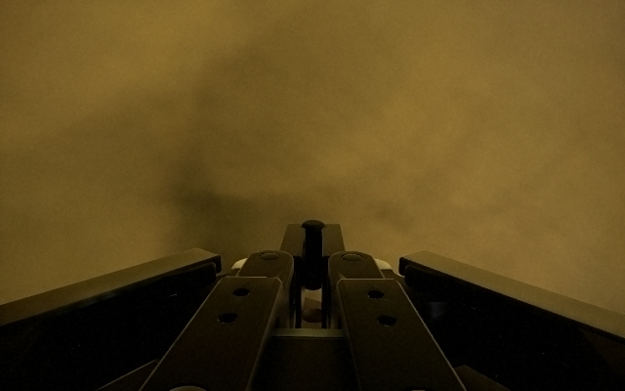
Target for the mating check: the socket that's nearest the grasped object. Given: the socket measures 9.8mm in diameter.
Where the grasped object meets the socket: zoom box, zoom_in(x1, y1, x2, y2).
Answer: zoom_in(210, 180, 370, 340)
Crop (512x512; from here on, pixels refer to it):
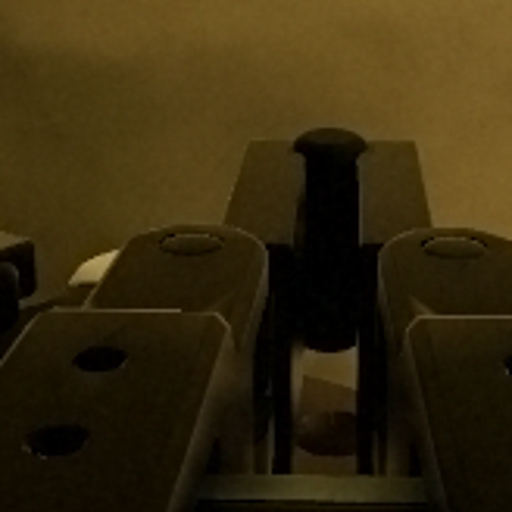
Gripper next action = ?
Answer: Shift the grasped object 1 mm right and 3 mm to the near side. Then guide it straight in.
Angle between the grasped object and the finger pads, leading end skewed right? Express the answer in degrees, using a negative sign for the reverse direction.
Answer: -0.2
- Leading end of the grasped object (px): (328, 340)
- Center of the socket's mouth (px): (333, 433)
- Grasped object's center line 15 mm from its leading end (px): (329, 218)
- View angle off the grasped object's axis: 62.2°
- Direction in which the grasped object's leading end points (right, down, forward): [-0.01, 0.97, 0.25]
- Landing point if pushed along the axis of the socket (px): (328, 417)
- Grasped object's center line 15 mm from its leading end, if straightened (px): (328, 217)
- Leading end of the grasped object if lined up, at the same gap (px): (333, 354)
